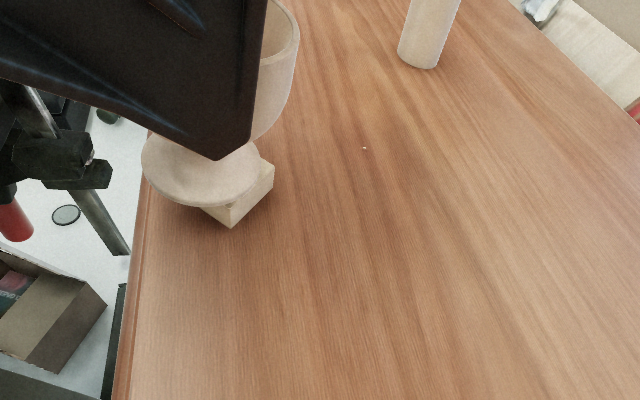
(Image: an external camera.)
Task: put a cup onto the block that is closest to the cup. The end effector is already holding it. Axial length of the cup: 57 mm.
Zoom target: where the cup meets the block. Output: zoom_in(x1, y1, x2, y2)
zoom_in(70, 60, 310, 300)
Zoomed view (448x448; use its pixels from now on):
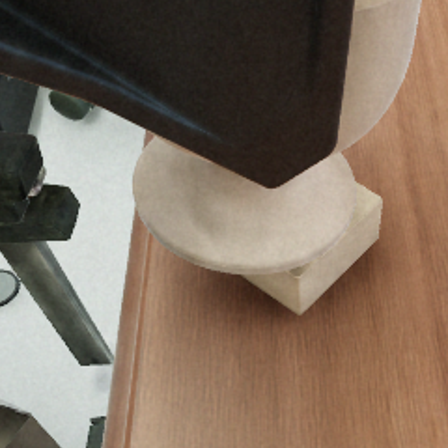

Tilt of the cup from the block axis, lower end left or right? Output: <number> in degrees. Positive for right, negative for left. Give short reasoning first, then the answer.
Lower end at x=250, y=193
10 mm back along its center line: x=251, y=158
If it were straight, that would be at x=246, y=157
The difference has a component of 5.1 px right
At about 5.58 px/mm, that's 5.1 / 5.58 = 0.9 mm
Its back end leans asin(0.9 / 10) = 5° that way, so its lower end points left
Answer: -5

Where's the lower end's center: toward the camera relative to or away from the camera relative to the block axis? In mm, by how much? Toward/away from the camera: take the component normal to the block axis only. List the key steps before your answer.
Lower end at x=250, y=193, block at x=290, y=201
Gap along the axis ≈ 6.7 mm
Pushed straight on, it lands at x=253, y=214
Its miss has a component of 11.7 px toward the camera
Scale that way ≈ 3.58 px/mm
Offset = 11.7 / 3.58 = 3.3 mm
Answer: toward, 3.3 mm

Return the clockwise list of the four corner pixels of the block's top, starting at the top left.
x=187, y=204, x=284, y=134, x=385, y=197, x=298, y=279
